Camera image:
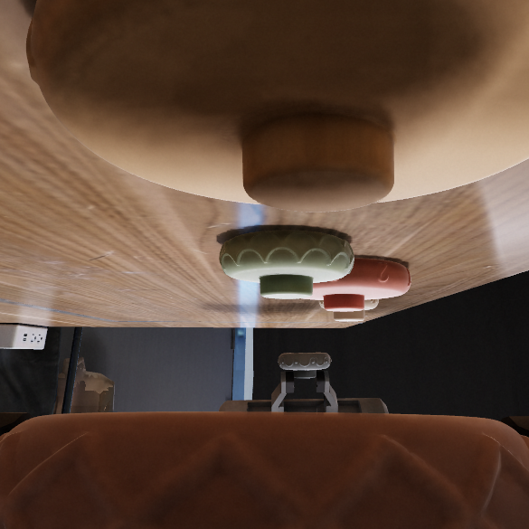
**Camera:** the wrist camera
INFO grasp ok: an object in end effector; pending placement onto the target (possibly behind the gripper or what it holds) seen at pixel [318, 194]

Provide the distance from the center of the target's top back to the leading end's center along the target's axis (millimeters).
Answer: 35.4 mm

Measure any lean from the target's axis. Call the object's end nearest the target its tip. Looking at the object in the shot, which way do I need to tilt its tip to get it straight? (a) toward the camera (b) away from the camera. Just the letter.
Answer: a

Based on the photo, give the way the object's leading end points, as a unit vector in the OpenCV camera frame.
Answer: [0.01, -0.89, 0.45]

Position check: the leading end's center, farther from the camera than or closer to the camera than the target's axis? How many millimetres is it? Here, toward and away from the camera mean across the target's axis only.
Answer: farther, 3.5 mm

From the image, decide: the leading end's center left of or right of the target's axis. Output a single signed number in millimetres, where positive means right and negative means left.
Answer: -8.1

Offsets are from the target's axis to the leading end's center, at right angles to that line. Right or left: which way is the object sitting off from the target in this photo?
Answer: left

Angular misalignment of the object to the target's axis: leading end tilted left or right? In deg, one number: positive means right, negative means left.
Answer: 0

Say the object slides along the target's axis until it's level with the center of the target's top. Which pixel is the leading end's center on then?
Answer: (271, 200)

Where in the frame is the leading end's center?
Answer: (268, 419)

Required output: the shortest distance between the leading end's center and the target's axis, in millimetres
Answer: 8.8 mm
